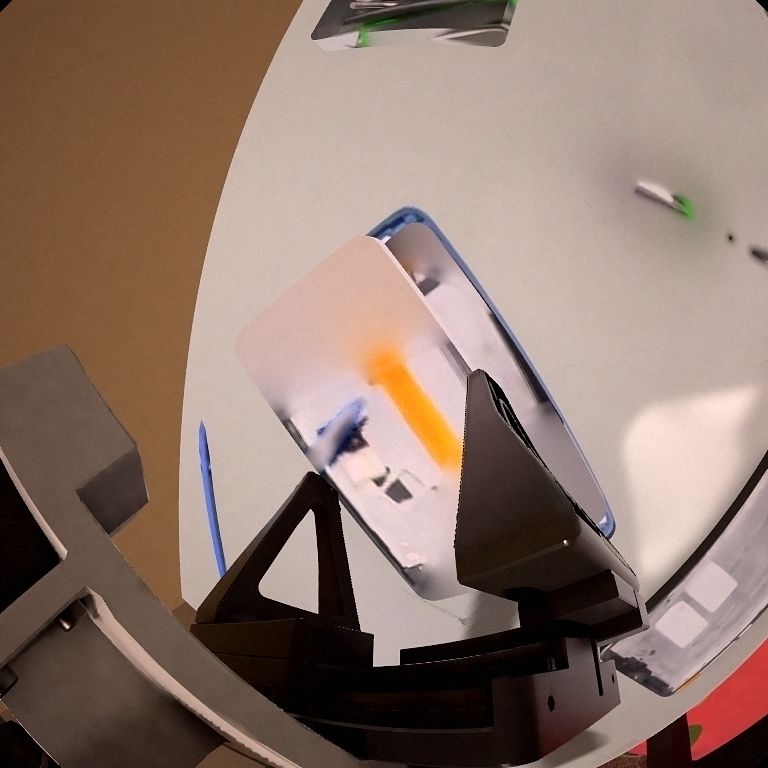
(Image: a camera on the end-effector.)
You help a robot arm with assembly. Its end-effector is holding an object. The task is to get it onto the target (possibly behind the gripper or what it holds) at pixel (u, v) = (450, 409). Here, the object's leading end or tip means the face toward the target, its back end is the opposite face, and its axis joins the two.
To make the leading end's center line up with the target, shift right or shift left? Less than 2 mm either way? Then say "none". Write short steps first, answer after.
Leading end at (404, 442), target at (450, 409)
Gap along the axis ≈ 14.7 mm
Pushed straight on, it lands at (416, 432)
Its miss has a component of 32.8 px left
Scale that way ≈ 2.33 px/mm
Offset = 32.8 / 2.33 = 14.1 mm
Answer: right

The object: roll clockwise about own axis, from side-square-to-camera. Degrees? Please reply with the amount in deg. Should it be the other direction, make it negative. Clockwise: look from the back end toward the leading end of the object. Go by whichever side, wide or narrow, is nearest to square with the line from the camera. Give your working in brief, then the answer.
Across its leading end, its midline runs from (291, 284) to (500, 574)
Square to the camera, that would run from (259, 334) to (551, 546)
So it's rolled about 21° clockwise
Answer: 21

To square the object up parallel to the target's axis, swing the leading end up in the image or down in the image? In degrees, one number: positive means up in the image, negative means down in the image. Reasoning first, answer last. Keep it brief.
Leading end at (404, 442)
10 mm back along its center line: (395, 454)
If it were straight, that would be at (393, 451)
The difference has a component of 3.6 px down in the image
At about 2.58 px/mm, that's 3.6 / 2.58 = 1.4 mm
Its back end leans asin(1.4 / 10) = 8° that way, so its leading end points up in the image
Answer: -8

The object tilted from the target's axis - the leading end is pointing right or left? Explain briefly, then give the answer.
Leading end at (404, 442)
10 mm back along its center line: (395, 454)
If it were straight, that would be at (393, 451)
The difference has a component of 1.4 px right
At about 2.57 px/mm, that's 1.4 / 2.57 = 0.5 mm
Its back end leans asin(0.5 / 10) = 3° that way, so its leading end points left
Answer: left

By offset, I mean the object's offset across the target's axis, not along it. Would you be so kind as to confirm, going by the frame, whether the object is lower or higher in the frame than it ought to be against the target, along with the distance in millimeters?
Lower, 11.2 mm

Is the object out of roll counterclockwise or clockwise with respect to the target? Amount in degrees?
counterclockwise, 1 degree

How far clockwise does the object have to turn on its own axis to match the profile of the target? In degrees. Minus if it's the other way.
1

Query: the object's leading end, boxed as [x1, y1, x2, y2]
[238, 215, 584, 595]

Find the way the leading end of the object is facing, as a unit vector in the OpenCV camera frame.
[0.36, -0.29, 0.89]

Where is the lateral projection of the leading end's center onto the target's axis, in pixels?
(440, 418)
